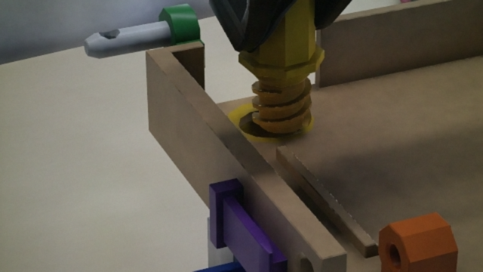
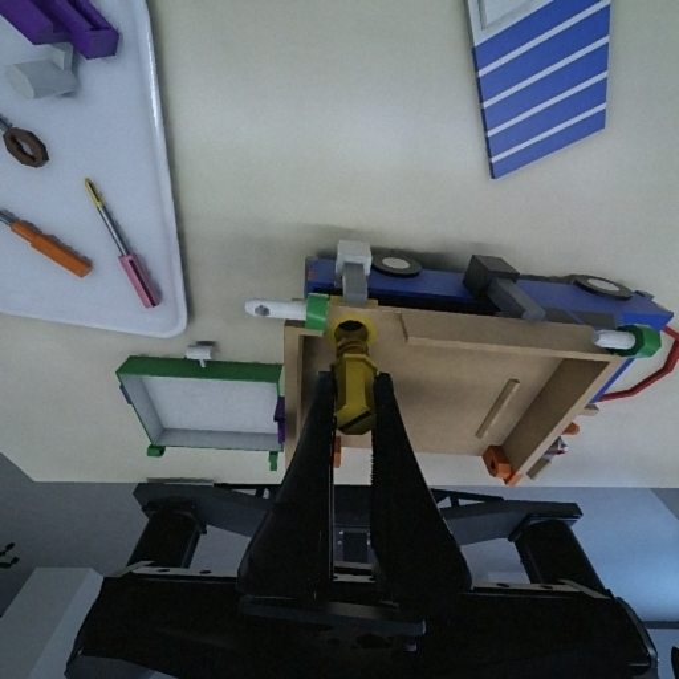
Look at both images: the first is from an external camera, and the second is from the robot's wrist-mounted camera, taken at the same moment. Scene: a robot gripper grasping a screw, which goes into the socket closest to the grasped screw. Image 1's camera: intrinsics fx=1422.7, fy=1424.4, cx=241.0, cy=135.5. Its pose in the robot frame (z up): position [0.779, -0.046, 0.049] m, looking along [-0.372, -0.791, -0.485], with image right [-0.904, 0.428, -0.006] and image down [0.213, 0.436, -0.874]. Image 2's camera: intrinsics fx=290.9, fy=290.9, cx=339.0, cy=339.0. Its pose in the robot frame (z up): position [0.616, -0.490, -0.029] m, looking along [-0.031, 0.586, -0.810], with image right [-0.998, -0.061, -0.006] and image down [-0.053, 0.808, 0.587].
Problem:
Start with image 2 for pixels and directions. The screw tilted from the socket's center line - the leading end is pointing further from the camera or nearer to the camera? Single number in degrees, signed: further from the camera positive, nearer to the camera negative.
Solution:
1
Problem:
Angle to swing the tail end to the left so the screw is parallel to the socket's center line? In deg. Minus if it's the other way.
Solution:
0
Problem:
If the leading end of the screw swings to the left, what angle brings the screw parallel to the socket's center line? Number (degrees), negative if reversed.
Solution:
0
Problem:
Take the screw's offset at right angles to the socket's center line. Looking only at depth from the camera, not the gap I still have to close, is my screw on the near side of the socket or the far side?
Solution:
It's on the far side.
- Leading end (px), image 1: (281, 122)
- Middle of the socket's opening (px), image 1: (270, 121)
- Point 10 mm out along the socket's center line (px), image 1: (270, 92)
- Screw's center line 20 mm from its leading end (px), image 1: (281, 64)
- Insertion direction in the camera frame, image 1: [0.01, 0.87, 0.49]
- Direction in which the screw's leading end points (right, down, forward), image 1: [0.02, 0.88, 0.48]
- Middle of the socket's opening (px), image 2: (351, 335)
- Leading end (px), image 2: (352, 347)
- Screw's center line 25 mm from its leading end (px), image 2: (353, 377)
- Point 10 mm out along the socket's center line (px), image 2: (351, 346)
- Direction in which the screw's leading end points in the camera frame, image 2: [0.01, -0.58, 0.81]
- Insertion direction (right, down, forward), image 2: [0.01, -0.59, 0.81]
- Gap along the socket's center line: 2 mm
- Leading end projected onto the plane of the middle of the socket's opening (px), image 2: (351, 344)
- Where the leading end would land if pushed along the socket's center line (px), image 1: (281, 129)
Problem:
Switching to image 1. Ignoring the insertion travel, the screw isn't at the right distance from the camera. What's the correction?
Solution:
Move it farther from the camera.
